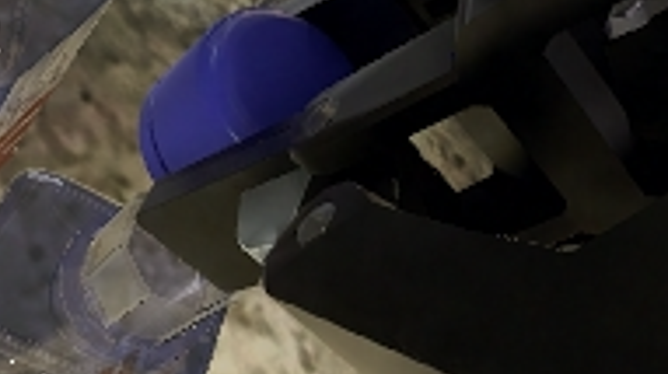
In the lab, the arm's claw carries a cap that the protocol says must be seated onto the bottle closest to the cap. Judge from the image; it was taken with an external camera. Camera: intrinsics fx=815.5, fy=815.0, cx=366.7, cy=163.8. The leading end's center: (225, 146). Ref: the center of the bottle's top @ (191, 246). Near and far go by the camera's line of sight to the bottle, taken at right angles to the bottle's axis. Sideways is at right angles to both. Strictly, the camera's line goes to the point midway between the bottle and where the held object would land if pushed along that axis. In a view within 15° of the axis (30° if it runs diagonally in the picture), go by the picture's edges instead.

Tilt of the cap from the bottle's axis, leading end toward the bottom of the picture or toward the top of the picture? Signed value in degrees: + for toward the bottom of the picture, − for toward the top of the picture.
-2

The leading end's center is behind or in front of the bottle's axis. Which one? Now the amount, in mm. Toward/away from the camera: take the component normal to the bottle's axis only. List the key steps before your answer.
Leading end at (225, 146), bottle at (191, 246)
Gap along the axis ≈ 14.1 mm
Pushed straight on, it lands at (190, 178)
Its miss has a component of 44.2 px away from the viewer
Scale that way ≈ 4.74 px/mm
Offset = 44.2 / 4.74 = 9.3 mm
=> 9.3 mm behind
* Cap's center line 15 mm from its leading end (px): (271, 108)
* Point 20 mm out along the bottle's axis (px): (244, 205)
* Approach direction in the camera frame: [-0.58, 0.40, 0.71]
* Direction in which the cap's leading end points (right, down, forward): [-0.61, 0.39, 0.69]
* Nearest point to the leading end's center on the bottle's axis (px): (227, 218)
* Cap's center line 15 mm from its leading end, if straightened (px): (269, 107)
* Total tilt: 2 degrees
